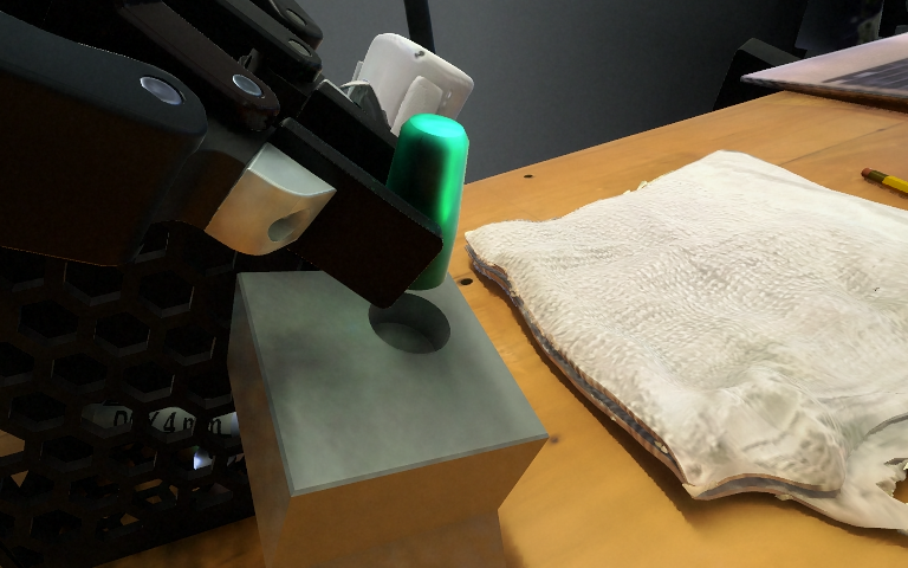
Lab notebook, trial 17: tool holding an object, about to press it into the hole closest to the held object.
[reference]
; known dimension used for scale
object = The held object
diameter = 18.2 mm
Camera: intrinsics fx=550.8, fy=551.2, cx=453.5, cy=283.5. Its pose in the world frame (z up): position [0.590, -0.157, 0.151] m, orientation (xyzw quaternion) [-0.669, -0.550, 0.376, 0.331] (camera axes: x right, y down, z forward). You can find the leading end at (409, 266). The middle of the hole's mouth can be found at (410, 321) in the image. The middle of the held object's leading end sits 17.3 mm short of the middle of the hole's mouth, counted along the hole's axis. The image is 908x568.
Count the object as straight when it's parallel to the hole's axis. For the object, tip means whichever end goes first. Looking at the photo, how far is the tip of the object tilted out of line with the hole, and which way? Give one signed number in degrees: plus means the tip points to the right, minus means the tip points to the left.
5.9°
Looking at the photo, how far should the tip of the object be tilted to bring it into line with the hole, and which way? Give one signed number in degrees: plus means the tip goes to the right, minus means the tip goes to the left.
-5.9°
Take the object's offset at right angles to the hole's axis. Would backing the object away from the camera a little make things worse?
No
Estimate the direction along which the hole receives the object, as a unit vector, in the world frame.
[-0.18, -0.43, -0.89]
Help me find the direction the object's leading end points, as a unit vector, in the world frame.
[-0.15, -0.34, -0.93]
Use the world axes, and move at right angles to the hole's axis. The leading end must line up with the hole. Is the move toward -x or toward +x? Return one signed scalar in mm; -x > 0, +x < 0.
0.6
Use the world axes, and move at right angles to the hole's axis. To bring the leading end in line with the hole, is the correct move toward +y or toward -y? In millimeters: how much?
4.5 mm +y
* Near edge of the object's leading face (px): (401, 288)
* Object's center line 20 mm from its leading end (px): (426, 190)
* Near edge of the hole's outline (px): (400, 350)
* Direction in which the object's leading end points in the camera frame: [-0.22, 0.78, 0.58]
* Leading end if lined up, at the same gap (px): (430, 269)
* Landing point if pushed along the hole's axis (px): (391, 319)
